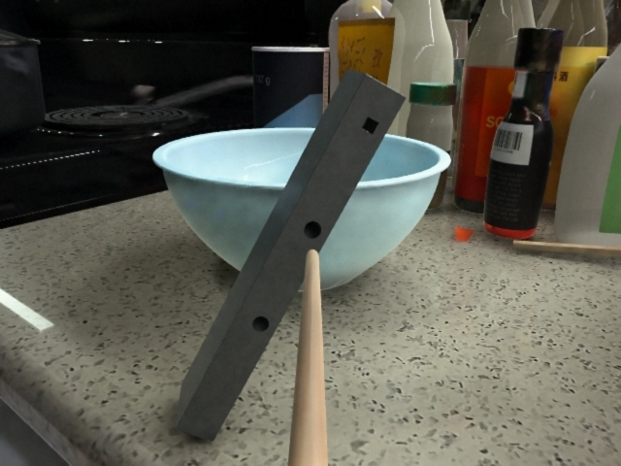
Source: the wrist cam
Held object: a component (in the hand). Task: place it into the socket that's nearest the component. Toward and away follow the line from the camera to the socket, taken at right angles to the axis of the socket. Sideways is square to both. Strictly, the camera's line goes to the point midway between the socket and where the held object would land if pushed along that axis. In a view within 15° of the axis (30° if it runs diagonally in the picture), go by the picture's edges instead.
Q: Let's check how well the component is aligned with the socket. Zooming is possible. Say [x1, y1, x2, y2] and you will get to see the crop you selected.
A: [260, 180, 380, 300]
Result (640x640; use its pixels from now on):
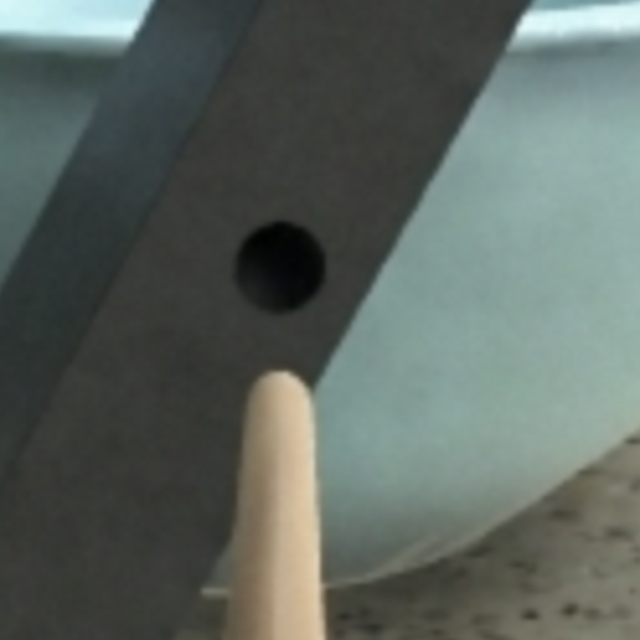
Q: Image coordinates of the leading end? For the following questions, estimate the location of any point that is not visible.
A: (279, 391)
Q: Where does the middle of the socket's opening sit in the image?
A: (280, 267)
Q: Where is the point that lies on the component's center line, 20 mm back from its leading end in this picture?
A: (276, 538)
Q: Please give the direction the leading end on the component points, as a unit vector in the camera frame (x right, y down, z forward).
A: [0.01, -0.33, 0.94]
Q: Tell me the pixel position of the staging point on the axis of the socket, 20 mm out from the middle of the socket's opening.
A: (329, 381)
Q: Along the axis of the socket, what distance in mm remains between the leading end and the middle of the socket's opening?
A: 23.6 mm
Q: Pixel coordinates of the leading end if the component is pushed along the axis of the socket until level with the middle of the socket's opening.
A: (226, 255)
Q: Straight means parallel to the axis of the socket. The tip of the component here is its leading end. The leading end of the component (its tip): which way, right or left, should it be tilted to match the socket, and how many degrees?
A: Left, 8°
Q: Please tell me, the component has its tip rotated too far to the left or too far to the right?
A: Too far to the right.
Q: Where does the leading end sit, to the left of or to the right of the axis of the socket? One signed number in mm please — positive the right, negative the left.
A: -2.9
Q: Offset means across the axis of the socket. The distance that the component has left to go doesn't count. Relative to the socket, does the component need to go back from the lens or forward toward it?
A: Back from the lens, 2.2 mm.
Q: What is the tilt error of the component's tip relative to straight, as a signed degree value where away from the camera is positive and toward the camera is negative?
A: +4°
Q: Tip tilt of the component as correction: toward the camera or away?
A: As correction, the tip should be tilted 4° toward the camera.
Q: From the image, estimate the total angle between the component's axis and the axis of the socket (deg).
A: 9°
